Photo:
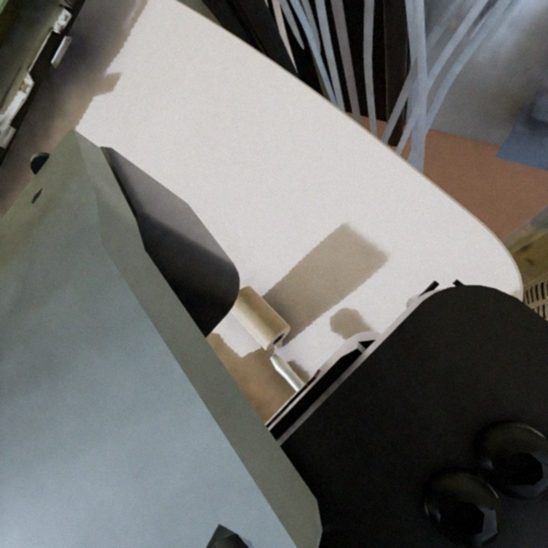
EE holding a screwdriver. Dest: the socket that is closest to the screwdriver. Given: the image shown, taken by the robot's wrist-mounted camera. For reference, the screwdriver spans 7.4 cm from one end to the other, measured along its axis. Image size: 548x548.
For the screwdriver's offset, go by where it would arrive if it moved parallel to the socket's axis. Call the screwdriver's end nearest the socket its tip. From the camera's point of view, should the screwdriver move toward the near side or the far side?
Toward the near side.
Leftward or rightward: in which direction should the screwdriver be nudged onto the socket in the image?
Rightward
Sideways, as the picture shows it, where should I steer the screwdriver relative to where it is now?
Further right
